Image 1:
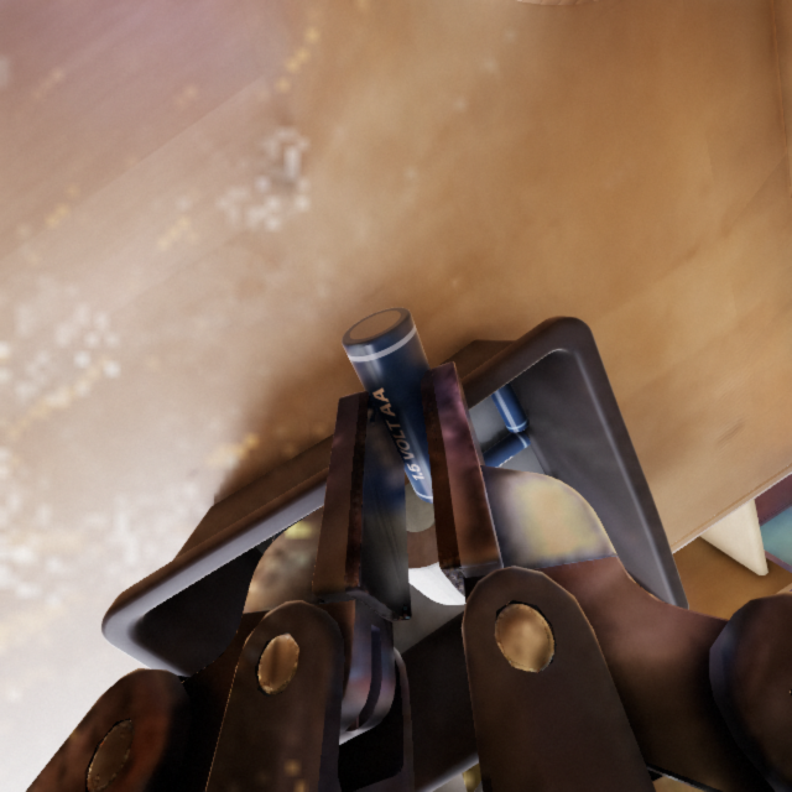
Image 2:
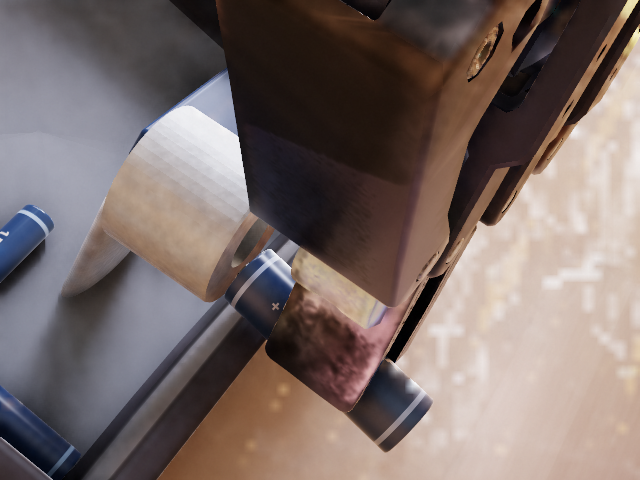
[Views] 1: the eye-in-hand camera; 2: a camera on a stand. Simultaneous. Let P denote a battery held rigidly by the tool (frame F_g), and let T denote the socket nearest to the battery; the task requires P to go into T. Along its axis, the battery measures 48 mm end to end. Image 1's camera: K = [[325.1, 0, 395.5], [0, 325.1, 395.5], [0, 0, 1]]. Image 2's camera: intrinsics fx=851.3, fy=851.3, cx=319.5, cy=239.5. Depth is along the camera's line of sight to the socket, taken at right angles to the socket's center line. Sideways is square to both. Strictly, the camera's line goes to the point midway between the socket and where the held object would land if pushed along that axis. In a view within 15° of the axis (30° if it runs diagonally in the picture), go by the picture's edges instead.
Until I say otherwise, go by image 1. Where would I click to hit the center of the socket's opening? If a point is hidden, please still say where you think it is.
(418, 503)
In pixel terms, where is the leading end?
(440, 483)
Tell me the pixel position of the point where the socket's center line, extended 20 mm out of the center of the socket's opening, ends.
(383, 463)
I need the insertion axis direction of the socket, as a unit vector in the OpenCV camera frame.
[0.46, 0.68, 0.58]
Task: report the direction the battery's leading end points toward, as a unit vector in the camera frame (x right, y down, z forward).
[0.34, 0.77, 0.53]
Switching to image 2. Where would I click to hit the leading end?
(243, 270)
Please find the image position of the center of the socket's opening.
(251, 239)
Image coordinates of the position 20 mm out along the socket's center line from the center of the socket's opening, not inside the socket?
(326, 289)
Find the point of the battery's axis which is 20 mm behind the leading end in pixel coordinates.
(310, 334)
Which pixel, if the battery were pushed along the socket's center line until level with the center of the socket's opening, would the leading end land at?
(230, 261)
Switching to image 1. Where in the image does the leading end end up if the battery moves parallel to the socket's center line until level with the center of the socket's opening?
(445, 489)
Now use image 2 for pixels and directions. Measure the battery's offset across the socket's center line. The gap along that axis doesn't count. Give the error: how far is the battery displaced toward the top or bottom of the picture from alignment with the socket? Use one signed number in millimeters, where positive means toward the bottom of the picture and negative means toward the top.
+6.6 mm
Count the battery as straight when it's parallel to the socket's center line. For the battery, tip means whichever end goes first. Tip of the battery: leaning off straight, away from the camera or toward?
Away
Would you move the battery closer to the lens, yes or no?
No
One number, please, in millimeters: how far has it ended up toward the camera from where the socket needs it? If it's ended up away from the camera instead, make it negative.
+5.3 mm
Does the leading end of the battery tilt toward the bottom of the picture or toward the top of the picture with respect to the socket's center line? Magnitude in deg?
9 degrees up
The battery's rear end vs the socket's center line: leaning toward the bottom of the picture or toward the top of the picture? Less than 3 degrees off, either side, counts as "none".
Down
